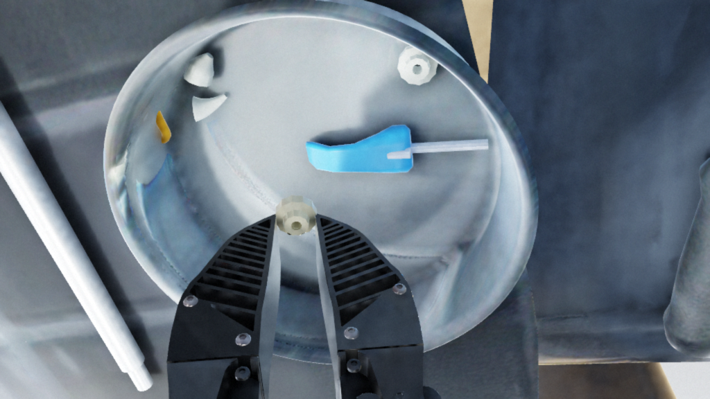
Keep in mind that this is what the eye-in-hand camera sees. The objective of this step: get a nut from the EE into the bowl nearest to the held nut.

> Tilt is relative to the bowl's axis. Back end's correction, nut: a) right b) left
b
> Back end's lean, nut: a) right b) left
a
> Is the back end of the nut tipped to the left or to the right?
right
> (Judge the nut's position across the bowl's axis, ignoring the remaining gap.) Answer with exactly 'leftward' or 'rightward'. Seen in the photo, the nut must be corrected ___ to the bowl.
rightward
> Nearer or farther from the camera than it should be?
nearer
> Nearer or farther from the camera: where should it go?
farther
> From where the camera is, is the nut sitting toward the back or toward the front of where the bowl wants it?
front
